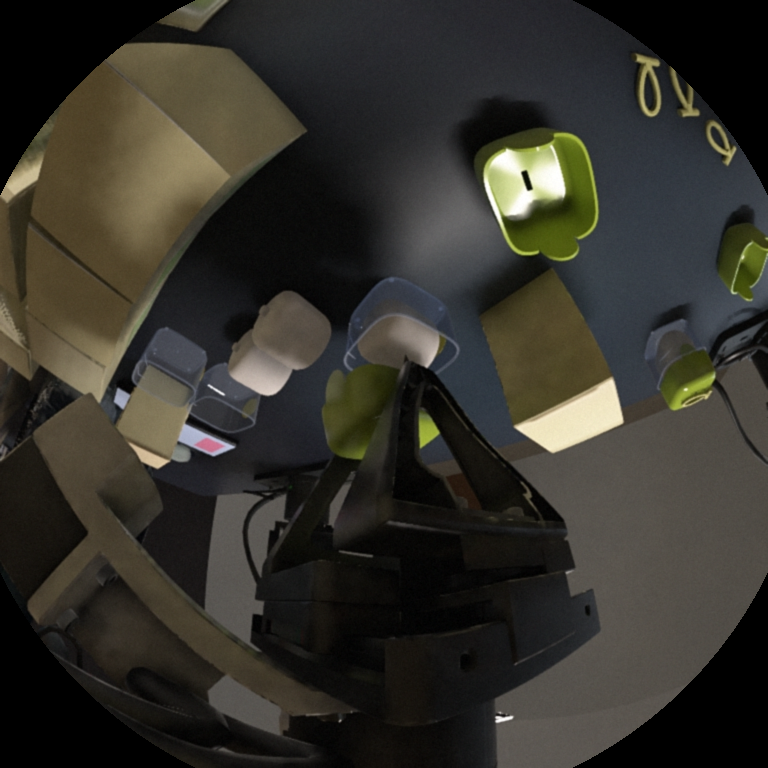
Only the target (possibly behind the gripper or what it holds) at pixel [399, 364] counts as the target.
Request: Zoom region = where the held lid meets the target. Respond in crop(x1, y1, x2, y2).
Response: crop(320, 310, 460, 450)
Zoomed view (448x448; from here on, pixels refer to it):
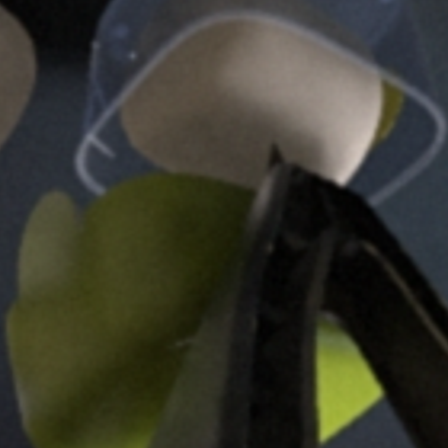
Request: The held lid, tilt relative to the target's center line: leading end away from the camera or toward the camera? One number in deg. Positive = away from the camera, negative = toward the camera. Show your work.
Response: Leading end at (178, 239)
10 mm back along its center line: (191, 294)
If it were straight, that would be at (177, 298)
The difference has a component of 1.9 px toward the camera
At about 3.71 px/mm, that's 1.9 / 3.71 = 0.5 mm
Its back end leans asin(0.5 / 10) = 3° that way, so its leading end points away from the camera
So: 3
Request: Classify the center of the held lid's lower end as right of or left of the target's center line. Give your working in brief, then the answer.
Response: Leading end at (178, 239), target at (253, 174)
Gap along the axis ≈ 7.4 mm
Pushed straight on, it lands at (179, 198)
Its miss has a component of 74.6 px left
Scale that way ≈ 6.79 px/mm
Offset = 74.6 / 6.79 = 11.0 mm
So: Left
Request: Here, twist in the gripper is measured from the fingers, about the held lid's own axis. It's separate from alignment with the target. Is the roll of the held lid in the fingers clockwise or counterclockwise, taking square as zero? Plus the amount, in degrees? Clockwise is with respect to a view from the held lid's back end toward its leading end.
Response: 1° clockwise
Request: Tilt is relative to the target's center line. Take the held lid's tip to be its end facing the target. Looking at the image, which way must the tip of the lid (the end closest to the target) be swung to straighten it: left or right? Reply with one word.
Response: right
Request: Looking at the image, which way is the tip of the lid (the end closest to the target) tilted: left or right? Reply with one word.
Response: left
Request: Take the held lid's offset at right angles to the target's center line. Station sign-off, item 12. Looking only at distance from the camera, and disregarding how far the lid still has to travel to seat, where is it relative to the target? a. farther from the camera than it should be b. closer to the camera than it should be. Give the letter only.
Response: a
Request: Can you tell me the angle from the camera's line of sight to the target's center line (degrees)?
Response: 52
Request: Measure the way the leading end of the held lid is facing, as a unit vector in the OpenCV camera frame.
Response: [-0.20, -0.77, 0.60]
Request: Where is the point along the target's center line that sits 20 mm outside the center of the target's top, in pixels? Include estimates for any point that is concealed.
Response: (258, 292)
